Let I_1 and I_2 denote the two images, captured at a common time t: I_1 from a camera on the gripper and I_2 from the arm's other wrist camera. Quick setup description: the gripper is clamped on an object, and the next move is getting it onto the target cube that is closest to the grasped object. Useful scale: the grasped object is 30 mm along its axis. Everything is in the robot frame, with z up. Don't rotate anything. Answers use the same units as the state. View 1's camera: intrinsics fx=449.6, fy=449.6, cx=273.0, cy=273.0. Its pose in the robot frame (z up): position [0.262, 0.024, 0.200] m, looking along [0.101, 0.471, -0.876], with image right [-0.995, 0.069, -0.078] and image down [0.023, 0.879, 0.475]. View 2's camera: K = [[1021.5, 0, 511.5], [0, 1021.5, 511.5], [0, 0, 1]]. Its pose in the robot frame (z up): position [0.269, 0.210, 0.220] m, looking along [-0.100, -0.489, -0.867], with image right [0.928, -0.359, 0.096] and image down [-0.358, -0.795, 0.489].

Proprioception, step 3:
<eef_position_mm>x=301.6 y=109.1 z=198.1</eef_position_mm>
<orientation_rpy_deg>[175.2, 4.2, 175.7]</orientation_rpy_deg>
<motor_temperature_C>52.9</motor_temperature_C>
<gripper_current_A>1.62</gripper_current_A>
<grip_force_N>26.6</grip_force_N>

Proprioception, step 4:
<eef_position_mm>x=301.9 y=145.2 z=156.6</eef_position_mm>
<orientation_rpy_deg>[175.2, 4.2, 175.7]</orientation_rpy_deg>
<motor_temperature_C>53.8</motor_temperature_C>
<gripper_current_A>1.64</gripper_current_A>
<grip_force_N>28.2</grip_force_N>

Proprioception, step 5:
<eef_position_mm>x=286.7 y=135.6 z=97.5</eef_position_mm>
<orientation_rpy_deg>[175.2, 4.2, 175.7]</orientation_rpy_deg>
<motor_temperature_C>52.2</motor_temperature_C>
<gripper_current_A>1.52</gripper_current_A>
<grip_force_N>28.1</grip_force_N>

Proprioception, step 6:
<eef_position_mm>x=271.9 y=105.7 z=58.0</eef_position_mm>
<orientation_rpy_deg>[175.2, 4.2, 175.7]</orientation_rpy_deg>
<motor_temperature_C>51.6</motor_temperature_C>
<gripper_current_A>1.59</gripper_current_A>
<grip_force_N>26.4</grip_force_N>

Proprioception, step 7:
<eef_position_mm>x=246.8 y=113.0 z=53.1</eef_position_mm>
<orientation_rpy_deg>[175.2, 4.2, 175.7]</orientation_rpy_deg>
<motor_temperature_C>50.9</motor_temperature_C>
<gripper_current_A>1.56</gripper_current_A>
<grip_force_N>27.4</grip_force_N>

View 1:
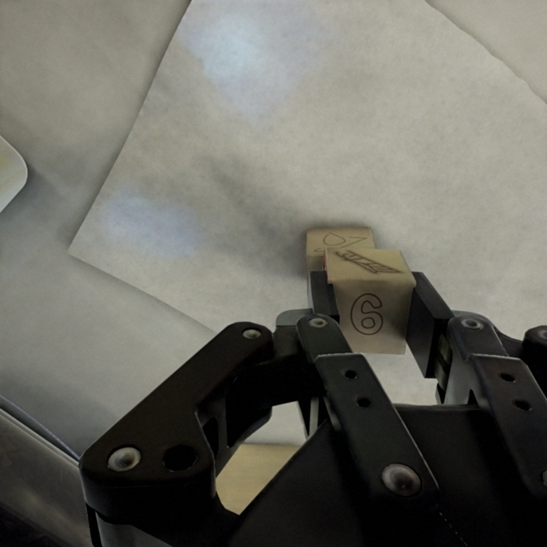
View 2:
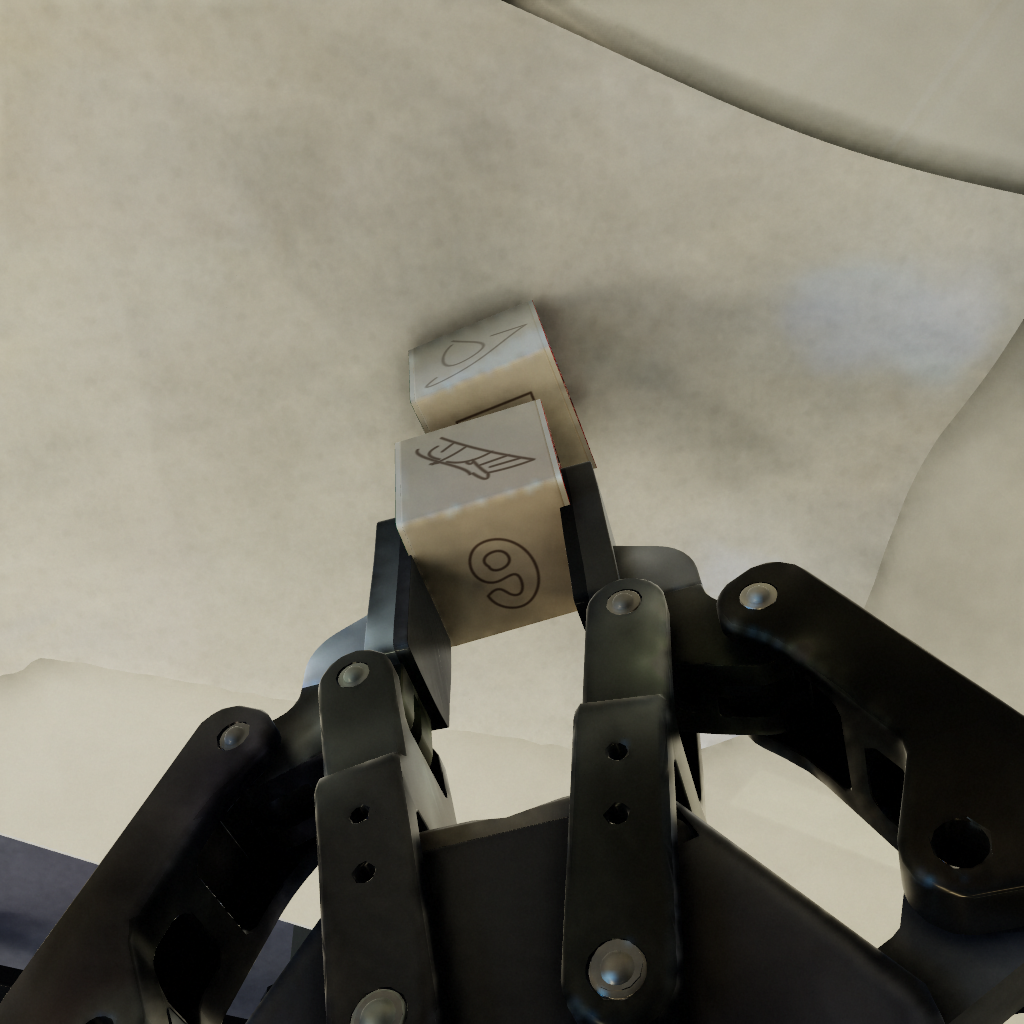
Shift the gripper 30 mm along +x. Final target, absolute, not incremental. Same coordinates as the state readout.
x=276.8 y=113.0 z=53.1
